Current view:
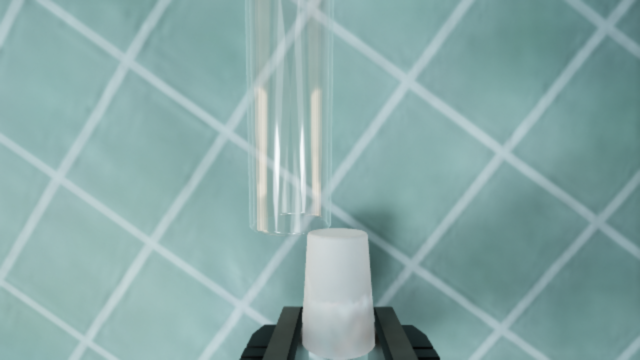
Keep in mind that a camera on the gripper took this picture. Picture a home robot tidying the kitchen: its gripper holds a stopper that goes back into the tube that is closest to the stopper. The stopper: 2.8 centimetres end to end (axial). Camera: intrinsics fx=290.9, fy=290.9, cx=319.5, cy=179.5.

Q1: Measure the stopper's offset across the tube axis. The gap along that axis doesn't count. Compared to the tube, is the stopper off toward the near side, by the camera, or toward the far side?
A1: Toward the far side, 5 mm.

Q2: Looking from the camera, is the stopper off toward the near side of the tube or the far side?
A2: Far side

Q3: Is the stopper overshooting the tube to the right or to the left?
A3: right

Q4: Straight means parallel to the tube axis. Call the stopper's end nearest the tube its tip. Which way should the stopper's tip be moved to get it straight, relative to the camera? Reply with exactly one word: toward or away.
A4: toward

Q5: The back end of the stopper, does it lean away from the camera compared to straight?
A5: No

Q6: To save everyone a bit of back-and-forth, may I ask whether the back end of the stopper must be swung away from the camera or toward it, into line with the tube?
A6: Away
